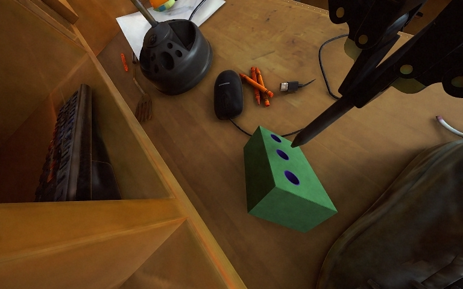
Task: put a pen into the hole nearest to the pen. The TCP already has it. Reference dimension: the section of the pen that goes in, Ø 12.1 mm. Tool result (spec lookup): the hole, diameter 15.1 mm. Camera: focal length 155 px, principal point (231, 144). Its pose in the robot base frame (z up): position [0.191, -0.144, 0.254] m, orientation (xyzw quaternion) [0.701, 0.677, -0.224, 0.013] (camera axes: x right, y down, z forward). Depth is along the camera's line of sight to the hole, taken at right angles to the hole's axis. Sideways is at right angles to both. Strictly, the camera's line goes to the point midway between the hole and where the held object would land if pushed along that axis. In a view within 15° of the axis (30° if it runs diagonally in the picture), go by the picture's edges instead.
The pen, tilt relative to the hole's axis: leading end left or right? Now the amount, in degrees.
8° left

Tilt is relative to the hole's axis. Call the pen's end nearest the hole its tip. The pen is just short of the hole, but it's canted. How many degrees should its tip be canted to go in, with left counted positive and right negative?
-8°

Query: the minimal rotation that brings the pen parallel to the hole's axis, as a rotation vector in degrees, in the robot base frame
[5, -1, 7]

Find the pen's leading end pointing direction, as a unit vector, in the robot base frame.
[0.46, -0.76, -0.46]

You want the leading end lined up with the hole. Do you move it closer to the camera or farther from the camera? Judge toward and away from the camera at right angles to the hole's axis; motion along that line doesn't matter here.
Farther

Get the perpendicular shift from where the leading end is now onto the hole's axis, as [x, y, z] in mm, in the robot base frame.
[-5.3, 1.4, -7.6]
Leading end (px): (291, 147)
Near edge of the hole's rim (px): (280, 156)
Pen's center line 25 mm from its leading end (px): (312, 130)
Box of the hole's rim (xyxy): [276, 149, 288, 159]
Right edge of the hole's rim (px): (288, 159)
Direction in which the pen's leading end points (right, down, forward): [-0.57, 0.63, 0.52]
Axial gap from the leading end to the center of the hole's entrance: 15.9 mm
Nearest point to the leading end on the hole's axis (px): (292, 144)
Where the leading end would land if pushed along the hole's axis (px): (281, 158)
